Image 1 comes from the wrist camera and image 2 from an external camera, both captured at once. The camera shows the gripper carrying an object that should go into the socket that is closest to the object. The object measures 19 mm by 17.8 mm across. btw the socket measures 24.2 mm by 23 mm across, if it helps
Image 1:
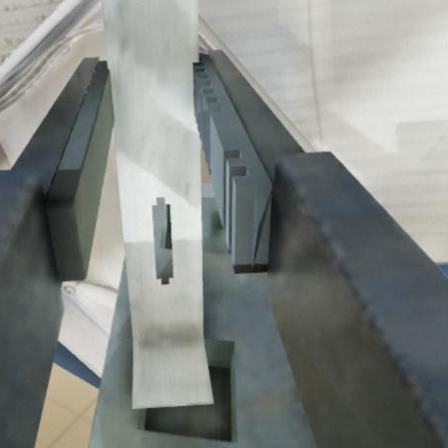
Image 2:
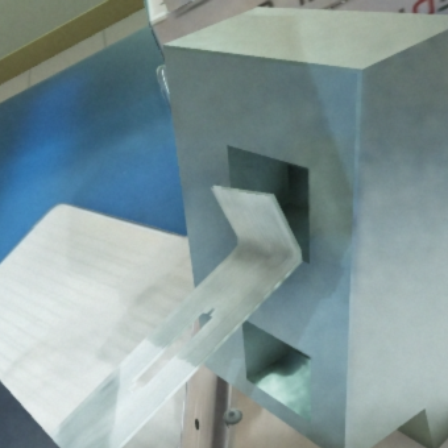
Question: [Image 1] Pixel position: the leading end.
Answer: (170,370)
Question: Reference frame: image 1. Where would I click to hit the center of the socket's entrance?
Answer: (189,382)
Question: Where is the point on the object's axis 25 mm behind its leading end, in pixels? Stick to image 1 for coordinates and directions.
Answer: (166,293)
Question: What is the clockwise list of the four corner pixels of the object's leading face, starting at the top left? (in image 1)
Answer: (133,342), (203,337), (213,403), (132,408)
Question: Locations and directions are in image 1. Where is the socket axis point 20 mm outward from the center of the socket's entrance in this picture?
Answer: (189,350)
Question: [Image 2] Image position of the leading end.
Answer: (257,220)
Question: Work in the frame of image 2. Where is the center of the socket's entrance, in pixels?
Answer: (267,203)
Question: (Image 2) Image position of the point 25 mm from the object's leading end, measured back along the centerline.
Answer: (179,298)
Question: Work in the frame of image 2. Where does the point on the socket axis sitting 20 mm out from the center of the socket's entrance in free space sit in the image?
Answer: (199,239)
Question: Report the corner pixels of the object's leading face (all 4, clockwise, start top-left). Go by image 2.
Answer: (212,185), (273,194), (305,258), (244,243)
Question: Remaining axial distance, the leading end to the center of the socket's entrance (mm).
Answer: 7.5 mm
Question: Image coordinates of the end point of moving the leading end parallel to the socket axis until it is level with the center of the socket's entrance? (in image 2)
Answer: (283,207)
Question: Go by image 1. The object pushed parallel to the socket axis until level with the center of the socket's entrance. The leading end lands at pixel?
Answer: (171,381)
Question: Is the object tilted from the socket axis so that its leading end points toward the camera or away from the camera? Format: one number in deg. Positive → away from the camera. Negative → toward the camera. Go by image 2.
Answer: -8
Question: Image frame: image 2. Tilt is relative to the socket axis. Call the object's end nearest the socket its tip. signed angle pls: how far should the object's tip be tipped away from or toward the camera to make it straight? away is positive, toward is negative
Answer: +8°
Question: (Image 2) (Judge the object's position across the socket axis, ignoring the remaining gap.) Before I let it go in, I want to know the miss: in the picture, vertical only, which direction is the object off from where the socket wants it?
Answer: Down
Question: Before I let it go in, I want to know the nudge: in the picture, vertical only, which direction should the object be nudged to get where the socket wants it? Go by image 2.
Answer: Up
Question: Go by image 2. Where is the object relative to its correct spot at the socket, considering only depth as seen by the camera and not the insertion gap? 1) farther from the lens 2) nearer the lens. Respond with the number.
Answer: 2
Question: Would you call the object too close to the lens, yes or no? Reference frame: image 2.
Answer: Yes
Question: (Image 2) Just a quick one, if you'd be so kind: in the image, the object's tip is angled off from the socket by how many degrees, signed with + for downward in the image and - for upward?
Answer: -16°
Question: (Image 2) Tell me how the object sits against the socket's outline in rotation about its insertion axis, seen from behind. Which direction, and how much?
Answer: Counterclockwise, 9 degrees
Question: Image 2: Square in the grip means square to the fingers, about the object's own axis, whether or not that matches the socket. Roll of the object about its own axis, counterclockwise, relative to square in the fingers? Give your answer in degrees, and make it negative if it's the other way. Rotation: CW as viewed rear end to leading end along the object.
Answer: 1
